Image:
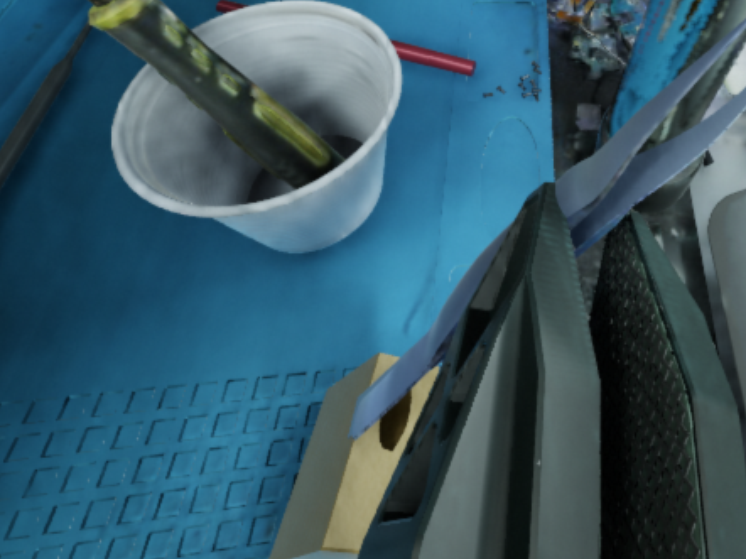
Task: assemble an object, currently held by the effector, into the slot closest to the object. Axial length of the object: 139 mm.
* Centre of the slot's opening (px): x=395, y=413
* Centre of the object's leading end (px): x=355, y=418
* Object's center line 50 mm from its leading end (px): x=454, y=328
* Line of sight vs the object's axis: 23°
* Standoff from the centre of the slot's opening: 2 mm
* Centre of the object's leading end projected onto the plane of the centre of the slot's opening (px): x=352, y=419
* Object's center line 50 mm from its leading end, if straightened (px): x=456, y=358

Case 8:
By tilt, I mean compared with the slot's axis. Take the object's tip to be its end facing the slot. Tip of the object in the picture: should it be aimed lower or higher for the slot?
higher

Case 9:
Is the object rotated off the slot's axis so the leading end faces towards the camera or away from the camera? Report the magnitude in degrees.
Towards, 2°

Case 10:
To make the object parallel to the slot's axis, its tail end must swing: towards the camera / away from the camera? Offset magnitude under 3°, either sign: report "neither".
neither

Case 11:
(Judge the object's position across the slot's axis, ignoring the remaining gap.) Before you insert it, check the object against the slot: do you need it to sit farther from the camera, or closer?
Farther

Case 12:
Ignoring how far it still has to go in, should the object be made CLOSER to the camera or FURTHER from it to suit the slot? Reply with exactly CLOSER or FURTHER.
FURTHER
